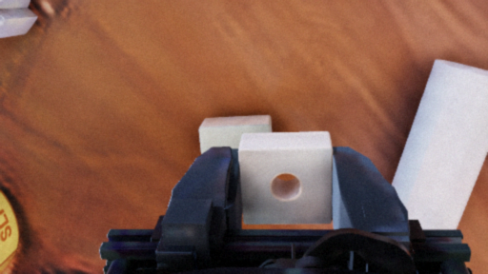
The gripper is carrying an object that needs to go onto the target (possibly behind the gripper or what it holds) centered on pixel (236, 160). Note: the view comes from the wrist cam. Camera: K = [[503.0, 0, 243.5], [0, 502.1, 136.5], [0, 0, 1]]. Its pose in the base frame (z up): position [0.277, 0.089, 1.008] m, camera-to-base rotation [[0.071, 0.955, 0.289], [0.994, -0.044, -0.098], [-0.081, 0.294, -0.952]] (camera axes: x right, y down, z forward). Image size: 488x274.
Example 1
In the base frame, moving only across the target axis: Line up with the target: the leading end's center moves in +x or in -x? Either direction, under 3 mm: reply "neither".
+x
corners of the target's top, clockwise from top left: (197, 127), (270, 123), (274, 192), (204, 194)
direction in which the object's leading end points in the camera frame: [0.08, -0.39, 0.92]
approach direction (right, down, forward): [0.08, -0.29, 0.95]
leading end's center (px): (286, 168)
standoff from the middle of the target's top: 23 mm
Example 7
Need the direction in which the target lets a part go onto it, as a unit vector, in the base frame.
[0.00, 0.00, -1.00]
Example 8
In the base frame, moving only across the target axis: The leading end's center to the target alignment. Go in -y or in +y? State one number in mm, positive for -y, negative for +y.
21
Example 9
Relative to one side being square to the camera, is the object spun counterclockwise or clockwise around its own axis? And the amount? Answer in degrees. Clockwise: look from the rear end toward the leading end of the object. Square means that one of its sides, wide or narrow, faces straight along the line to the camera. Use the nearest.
2 degrees counterclockwise
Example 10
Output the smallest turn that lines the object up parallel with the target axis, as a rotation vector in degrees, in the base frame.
[-1, -6, 0]
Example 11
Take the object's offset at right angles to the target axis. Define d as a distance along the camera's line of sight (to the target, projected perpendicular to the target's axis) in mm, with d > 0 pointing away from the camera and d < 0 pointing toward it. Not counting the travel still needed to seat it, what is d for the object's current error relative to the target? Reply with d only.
-8
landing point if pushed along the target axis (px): (286, 149)
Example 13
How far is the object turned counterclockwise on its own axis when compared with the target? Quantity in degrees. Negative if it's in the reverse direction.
-1
